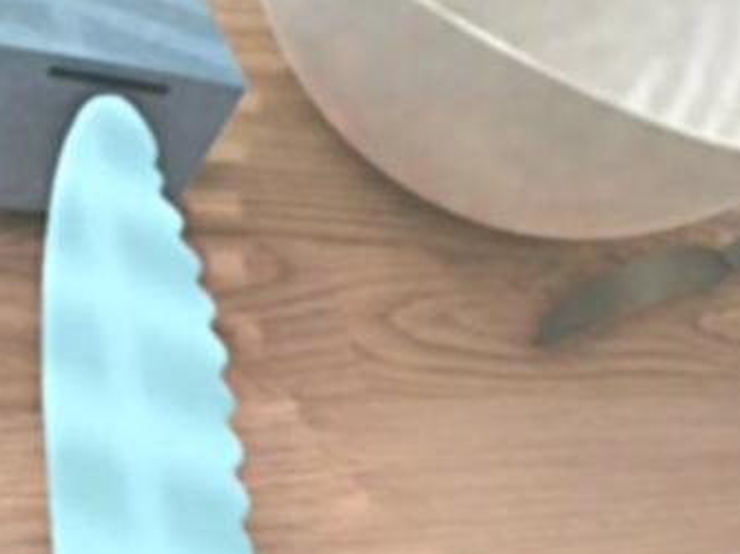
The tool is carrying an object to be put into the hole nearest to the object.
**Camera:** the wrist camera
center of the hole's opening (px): (110, 80)
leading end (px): (114, 97)
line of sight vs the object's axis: 46°
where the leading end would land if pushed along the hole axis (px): (108, 81)
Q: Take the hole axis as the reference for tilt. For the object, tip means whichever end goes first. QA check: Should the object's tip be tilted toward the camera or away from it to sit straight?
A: The tip should be tilted 2° away from the camera.
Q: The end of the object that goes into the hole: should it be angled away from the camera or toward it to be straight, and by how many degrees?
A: Away from the camera, 2°
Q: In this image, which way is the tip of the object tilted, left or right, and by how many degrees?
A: Right, 12 degrees
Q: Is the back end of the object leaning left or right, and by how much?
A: Left, 12°
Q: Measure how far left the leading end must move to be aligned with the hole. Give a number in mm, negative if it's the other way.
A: -1
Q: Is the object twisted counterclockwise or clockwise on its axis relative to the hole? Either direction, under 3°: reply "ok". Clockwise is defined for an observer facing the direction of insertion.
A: ok
